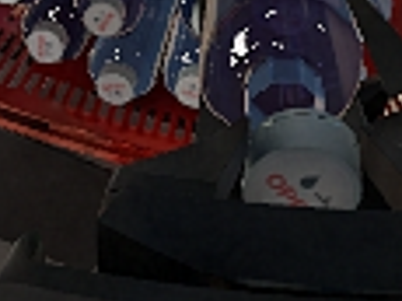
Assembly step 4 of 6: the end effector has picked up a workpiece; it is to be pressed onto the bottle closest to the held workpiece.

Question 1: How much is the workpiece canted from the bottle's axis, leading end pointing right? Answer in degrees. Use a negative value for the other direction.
4.8
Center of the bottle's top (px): [285, 112]
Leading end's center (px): [302, 154]
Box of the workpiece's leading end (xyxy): [246, 107, 358, 198]
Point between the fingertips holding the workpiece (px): [304, 141]
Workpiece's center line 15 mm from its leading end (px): [302, 184]
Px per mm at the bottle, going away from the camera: 2.6
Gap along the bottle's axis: 29 mm
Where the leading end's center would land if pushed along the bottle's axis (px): [296, 104]
